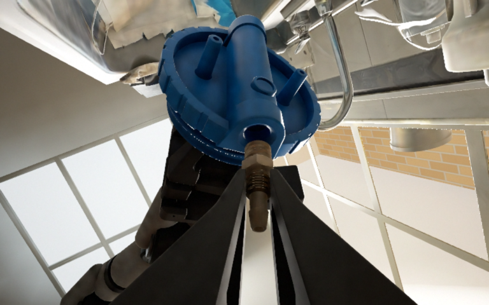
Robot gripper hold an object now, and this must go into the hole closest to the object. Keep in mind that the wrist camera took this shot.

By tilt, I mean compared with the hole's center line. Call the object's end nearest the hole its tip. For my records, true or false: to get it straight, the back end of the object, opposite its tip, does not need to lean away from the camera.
False
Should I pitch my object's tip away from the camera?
No.
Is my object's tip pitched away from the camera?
Yes.
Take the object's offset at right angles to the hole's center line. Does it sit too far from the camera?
Yes.
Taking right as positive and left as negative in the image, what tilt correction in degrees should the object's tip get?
-4°
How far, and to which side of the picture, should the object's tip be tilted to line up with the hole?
4° to the left
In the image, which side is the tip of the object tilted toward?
Right
